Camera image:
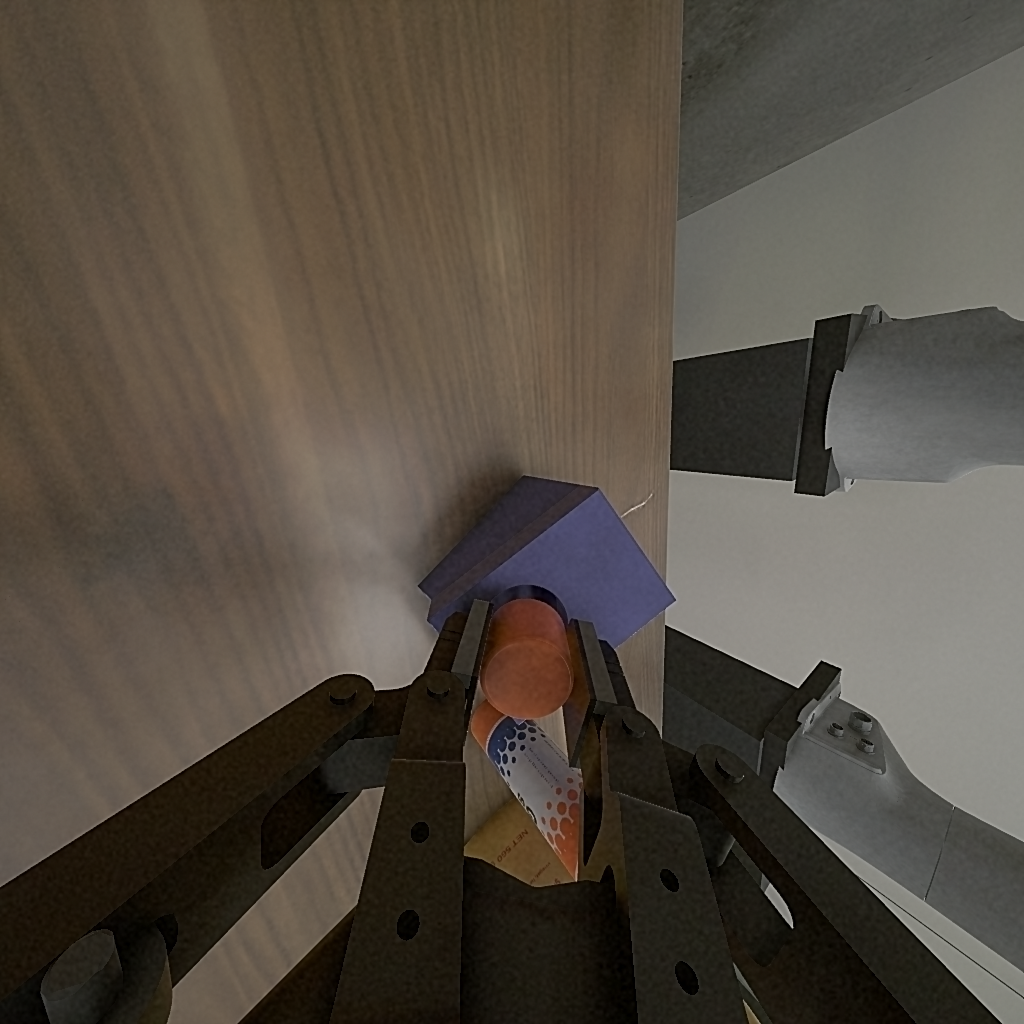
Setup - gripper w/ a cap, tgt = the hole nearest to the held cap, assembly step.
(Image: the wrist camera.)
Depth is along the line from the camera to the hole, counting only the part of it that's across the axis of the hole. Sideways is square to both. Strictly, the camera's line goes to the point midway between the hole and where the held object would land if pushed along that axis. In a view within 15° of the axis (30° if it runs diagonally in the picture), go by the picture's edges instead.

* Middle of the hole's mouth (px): [524, 628]
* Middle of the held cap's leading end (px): [526, 634]
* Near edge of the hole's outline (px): [509, 588]
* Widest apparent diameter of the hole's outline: 91 px
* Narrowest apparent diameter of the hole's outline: 83 px
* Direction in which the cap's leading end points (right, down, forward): [0.04, -0.20, 0.98]
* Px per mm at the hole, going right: 2.8
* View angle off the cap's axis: 31 degrees
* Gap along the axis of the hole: 4.2 mm
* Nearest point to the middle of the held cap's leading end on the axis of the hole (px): [526, 633]
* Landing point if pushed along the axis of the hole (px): [524, 629]
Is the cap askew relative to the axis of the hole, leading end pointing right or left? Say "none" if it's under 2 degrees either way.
Right
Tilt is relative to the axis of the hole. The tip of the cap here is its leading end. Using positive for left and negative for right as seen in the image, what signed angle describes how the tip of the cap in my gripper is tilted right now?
-11°
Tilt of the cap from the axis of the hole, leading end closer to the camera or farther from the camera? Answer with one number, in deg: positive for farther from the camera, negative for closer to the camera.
-1
